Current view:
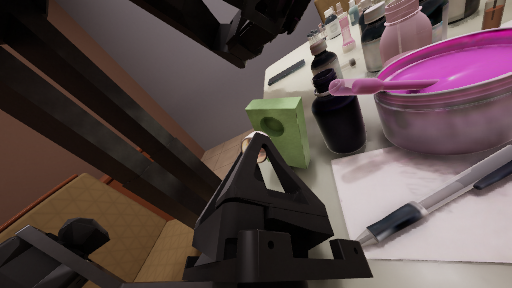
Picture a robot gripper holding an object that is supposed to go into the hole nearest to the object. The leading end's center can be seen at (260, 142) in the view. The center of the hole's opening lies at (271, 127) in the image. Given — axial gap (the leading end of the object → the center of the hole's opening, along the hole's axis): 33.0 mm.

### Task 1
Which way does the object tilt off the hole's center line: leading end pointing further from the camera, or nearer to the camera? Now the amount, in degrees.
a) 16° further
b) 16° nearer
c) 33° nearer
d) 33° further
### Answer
a

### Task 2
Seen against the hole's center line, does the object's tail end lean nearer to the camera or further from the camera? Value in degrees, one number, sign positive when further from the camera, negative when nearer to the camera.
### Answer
-16

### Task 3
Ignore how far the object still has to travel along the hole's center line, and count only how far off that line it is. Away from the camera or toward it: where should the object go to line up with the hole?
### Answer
Away from it

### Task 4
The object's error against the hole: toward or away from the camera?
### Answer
Toward
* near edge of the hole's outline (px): (276, 119)
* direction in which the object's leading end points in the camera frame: [0.44, -0.49, 0.75]
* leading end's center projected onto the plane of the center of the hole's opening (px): (272, 123)
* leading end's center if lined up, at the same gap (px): (259, 146)
